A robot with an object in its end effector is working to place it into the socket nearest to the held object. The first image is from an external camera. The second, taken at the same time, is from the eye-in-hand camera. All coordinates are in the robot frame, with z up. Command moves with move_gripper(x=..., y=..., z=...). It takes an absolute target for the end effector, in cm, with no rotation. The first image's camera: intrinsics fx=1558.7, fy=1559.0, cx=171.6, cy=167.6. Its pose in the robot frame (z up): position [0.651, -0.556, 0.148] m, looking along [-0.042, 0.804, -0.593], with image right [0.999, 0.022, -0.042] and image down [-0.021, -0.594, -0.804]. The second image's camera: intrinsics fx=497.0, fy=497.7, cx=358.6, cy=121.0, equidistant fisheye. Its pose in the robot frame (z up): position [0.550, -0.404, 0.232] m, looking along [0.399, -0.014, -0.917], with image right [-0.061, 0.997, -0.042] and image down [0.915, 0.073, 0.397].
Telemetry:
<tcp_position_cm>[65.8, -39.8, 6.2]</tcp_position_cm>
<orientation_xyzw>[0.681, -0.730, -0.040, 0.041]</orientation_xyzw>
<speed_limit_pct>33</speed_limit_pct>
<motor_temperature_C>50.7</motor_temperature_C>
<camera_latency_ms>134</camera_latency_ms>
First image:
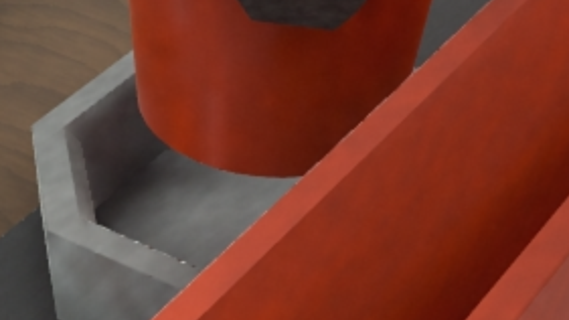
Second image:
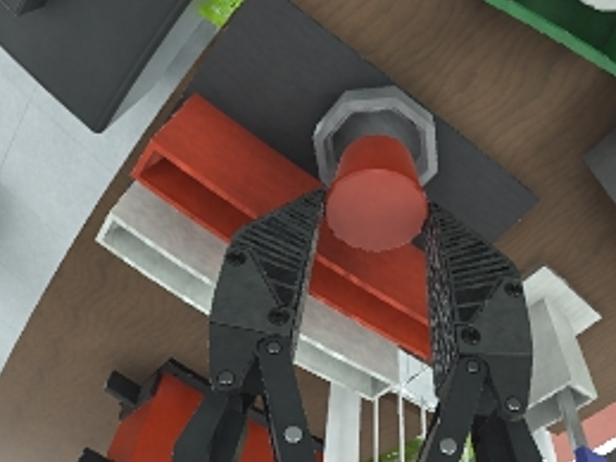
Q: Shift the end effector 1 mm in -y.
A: move_gripper(x=65.8, y=-39.9, z=6.2)
